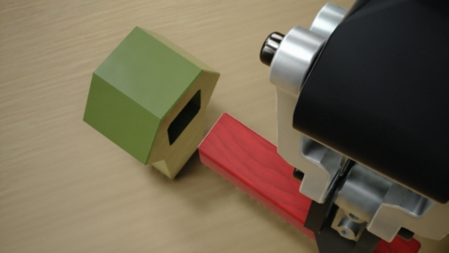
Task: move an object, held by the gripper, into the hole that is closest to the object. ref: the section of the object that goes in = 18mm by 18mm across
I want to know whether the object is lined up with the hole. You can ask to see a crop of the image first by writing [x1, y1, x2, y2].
[120, 0, 340, 220]
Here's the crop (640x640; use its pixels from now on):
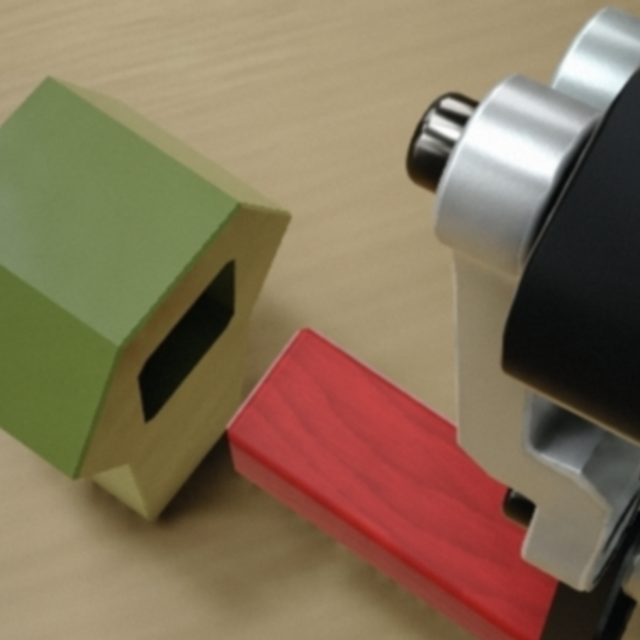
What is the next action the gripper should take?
Twist the object 6° clockwise, as seen from its rear end. Then push it straight in.
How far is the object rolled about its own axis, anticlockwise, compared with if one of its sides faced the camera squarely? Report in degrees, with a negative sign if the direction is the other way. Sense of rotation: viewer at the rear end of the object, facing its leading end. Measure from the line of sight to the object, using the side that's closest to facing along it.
-12
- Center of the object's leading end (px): (263, 394)
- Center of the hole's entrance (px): (189, 343)
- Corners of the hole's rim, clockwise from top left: (235, 252), (234, 317), (145, 427), (136, 371)
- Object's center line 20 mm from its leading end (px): (392, 482)
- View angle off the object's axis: 80°
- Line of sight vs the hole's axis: 75°
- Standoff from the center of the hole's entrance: 12.1 mm
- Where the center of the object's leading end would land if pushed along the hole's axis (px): (188, 342)
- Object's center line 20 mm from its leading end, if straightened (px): (391, 482)
